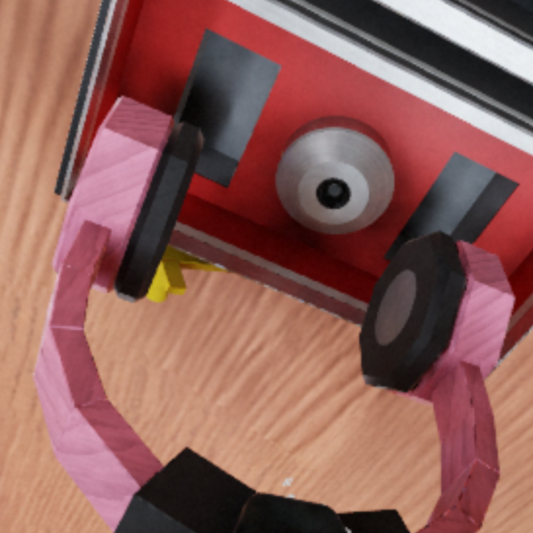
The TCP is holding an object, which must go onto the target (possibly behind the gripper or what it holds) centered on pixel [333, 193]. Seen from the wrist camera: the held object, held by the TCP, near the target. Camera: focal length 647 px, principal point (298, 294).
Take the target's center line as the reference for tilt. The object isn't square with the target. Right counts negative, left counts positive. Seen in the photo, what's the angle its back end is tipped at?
-5°
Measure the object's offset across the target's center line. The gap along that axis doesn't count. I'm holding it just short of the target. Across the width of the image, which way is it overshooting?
To the left.
